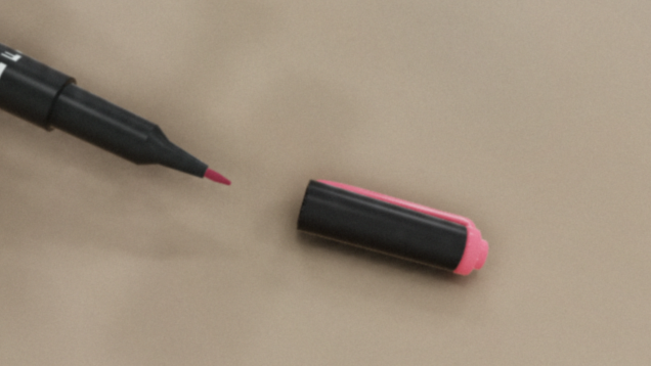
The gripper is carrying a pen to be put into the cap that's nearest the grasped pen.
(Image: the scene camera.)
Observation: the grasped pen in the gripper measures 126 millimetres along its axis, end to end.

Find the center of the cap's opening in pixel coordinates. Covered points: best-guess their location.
[302, 204]

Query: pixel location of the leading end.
[231, 184]

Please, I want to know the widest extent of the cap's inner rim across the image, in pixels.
43 px

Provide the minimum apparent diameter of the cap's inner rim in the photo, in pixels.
2 px

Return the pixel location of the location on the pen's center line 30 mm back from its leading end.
[68, 108]

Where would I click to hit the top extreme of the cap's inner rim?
[308, 183]

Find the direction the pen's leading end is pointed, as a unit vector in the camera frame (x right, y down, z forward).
[0.87, 0.41, 0.28]

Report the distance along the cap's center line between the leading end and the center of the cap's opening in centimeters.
1.4 cm

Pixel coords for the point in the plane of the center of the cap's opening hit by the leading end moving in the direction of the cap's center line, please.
[303, 204]

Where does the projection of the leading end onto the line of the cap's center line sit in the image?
[232, 184]

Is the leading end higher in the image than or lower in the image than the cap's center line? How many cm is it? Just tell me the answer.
0.0 cm

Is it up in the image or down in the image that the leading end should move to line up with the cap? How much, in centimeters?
0.0 cm

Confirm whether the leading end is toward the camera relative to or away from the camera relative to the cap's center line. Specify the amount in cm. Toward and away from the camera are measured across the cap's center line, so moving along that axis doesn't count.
Can't tell exactly from this view: somewhere between 2.0 cm toward and 0.2 cm away. A closer look or another angle would help.
